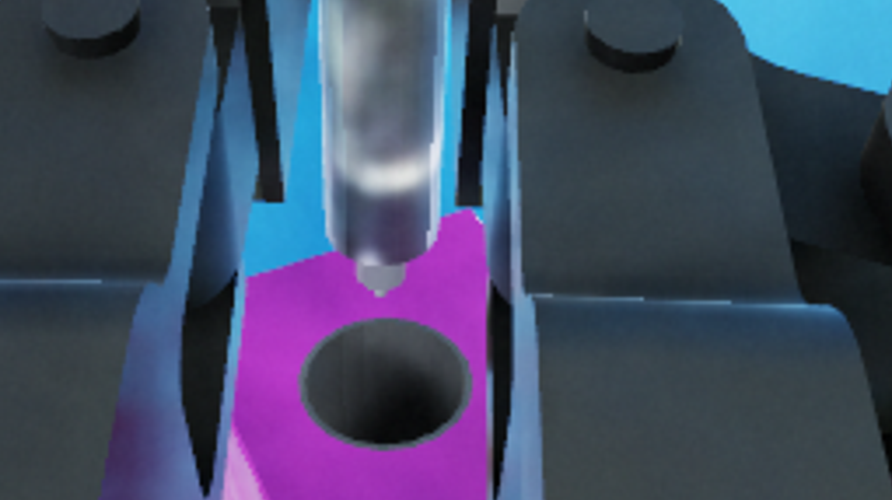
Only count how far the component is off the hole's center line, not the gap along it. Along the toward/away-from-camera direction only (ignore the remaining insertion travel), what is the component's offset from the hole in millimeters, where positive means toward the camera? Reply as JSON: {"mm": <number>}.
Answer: {"mm": -8}

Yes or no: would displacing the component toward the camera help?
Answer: Yes
